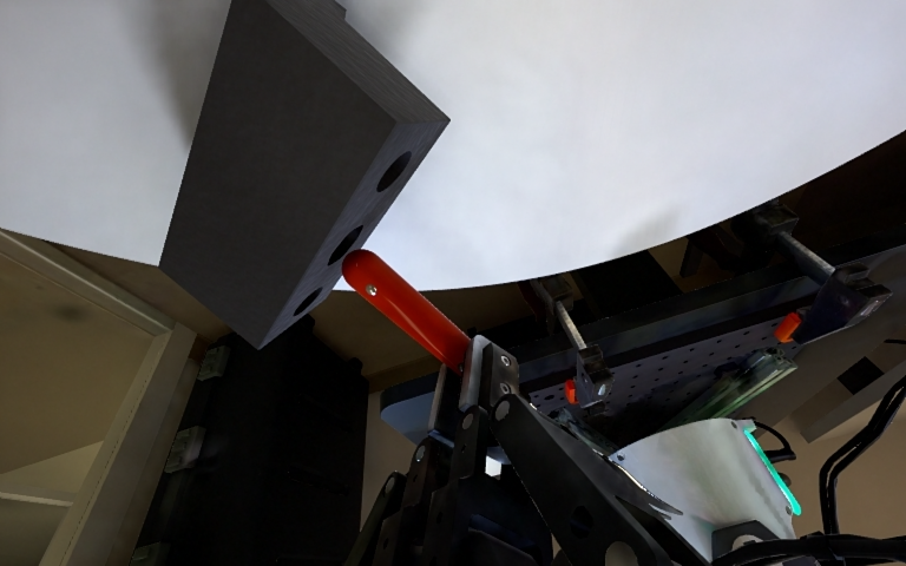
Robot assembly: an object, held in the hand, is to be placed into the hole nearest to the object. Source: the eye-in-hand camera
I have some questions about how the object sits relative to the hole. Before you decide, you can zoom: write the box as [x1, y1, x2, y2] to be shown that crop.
[270, 160, 480, 370]
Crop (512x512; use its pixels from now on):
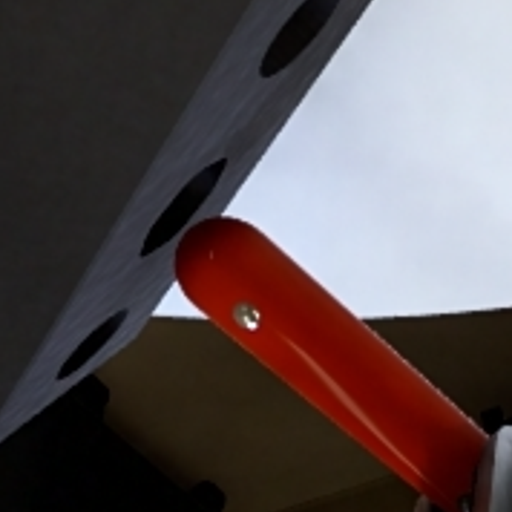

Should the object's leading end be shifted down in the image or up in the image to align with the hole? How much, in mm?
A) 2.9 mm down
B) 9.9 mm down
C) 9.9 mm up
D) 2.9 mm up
D

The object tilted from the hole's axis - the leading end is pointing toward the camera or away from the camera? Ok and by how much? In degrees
0°

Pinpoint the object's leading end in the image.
(186, 232)

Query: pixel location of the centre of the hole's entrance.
(183, 208)

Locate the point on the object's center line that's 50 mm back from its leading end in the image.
(403, 420)

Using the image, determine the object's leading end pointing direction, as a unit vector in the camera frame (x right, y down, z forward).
[-0.75, -0.66, -0.09]

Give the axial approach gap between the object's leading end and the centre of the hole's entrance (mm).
2.8 mm

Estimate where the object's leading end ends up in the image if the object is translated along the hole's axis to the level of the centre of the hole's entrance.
(173, 221)

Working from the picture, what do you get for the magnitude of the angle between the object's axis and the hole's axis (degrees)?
0°
